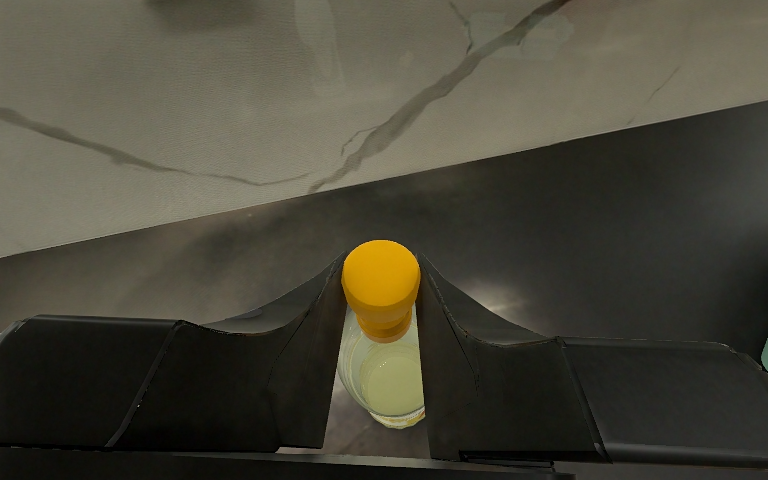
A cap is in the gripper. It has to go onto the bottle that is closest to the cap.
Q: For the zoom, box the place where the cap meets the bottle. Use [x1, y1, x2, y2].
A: [330, 220, 470, 360]
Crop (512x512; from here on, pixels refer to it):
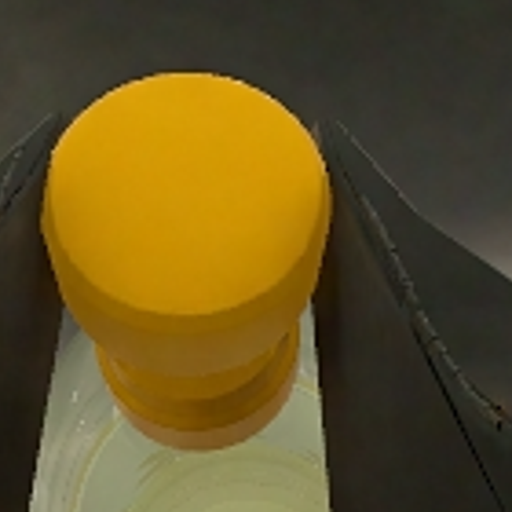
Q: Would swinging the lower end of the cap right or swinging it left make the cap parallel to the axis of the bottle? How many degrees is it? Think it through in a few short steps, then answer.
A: Lower end at [187, 245]
10 mm back along its center line: [186, 209]
If it were straight, that would be at [180, 206]
The difference has a component of 4.5 px right
At about 8.65 px/mm, that's 4.5 / 8.65 = 0.5 mm
Its top leans asin(0.5 / 10) = 3° that way, so its lower end points left
So: 3° right
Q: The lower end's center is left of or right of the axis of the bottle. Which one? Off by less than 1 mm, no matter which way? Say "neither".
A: neither
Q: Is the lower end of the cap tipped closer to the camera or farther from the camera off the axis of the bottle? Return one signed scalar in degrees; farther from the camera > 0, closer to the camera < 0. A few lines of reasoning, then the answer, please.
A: Lower end at [187, 245]
10 mm back along its center line: [186, 209]
If it were straight, that would be at [180, 206]
The difference has a component of 4.4 px closer to the camera
At about 7.6 px/mm, that's 4.4 / 7.6 = 0.6 mm
Its top leans asin(0.6 / 10) = 3° that way, so its lower end points farther from the camera
So: +3
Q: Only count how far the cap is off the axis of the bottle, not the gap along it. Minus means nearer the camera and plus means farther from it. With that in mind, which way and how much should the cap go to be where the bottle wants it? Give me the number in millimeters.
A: +3.4 mm
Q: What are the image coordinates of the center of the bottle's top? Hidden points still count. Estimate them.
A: [193, 308]
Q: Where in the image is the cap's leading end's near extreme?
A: [208, 375]
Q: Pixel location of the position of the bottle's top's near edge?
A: [208, 400]
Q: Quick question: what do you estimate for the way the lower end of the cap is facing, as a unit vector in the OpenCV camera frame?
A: [0.01, 0.55, 0.84]
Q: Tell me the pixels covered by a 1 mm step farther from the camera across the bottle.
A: 6.4
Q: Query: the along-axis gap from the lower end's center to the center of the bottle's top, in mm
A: 26.4
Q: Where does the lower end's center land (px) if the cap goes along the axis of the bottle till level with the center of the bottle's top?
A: [200, 330]
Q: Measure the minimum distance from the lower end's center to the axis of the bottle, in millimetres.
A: 3.5
